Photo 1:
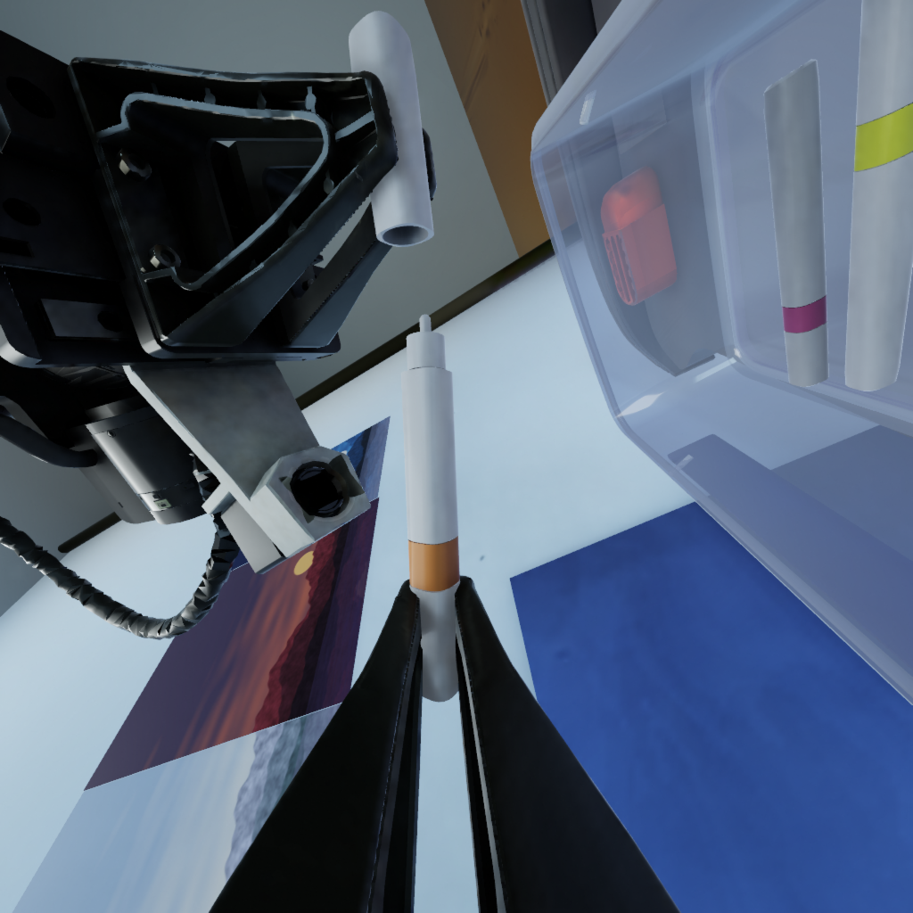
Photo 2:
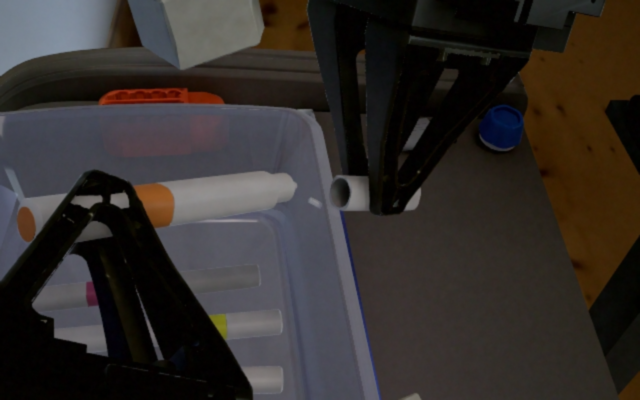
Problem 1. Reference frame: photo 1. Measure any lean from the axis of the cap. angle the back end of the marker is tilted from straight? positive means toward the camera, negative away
+12°

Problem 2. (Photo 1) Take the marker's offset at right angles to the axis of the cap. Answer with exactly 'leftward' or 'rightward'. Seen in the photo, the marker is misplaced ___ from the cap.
rightward

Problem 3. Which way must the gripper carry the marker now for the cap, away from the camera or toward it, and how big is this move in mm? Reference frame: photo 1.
Toward the camera, 4.5 mm.

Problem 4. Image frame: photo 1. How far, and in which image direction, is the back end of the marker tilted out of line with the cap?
5° to the left

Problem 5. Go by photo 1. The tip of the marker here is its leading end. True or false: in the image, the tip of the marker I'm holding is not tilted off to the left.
True
